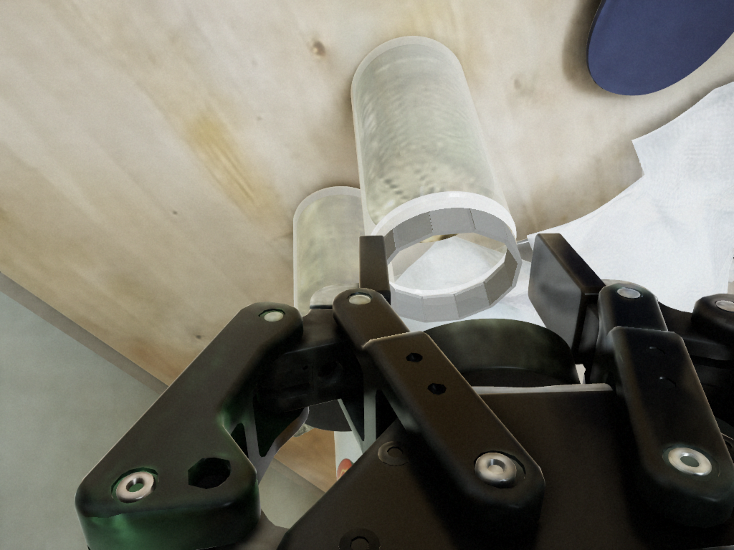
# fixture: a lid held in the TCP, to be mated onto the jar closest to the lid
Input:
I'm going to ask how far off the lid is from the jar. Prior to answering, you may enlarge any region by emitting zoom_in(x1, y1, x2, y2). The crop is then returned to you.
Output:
zoom_in(260, 80, 630, 450)
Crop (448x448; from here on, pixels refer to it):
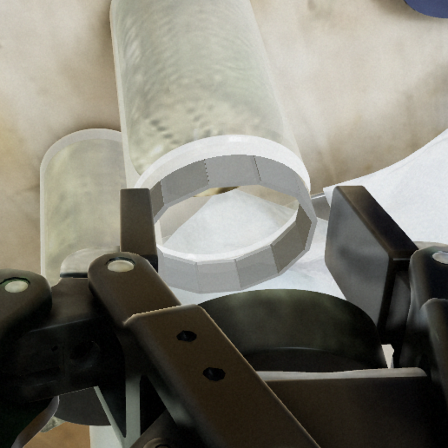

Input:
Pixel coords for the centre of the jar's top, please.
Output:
(227, 243)

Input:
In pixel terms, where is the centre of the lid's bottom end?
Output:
(257, 355)

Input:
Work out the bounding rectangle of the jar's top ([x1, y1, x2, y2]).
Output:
[139, 181, 315, 294]

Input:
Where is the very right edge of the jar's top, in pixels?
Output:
(316, 222)

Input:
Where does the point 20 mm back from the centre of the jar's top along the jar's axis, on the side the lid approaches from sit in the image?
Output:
(242, 310)

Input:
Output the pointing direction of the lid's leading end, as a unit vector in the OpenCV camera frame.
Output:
[-0.03, -0.77, 0.64]

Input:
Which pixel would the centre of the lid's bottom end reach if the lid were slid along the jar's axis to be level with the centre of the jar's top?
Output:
(229, 238)

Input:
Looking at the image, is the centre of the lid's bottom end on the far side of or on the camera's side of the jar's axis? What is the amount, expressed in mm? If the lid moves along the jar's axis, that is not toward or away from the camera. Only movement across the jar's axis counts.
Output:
1.8 mm to the camera's side

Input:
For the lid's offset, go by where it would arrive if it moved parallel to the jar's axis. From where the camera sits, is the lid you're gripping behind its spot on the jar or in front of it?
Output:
In front

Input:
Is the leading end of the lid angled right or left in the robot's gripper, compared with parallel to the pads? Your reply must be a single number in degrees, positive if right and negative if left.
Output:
0

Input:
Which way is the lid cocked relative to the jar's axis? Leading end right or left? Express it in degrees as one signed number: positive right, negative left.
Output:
4

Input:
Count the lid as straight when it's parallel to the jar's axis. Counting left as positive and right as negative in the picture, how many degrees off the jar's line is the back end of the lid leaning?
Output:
4°

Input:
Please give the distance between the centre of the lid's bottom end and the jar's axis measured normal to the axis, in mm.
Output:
2.0
